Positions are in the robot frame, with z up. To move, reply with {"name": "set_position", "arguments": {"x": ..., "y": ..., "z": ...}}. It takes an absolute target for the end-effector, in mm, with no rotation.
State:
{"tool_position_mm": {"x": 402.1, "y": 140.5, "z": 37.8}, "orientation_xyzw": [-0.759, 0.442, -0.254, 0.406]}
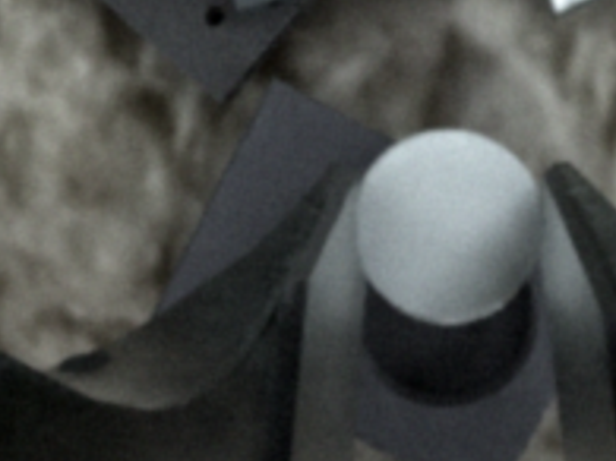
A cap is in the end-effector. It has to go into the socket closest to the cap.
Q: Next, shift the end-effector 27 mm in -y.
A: {"name": "set_position", "arguments": {"x": 402.1, "y": 113.5, "z": 37.8}}

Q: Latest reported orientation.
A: [-0.759, 0.442, -0.254, 0.406]
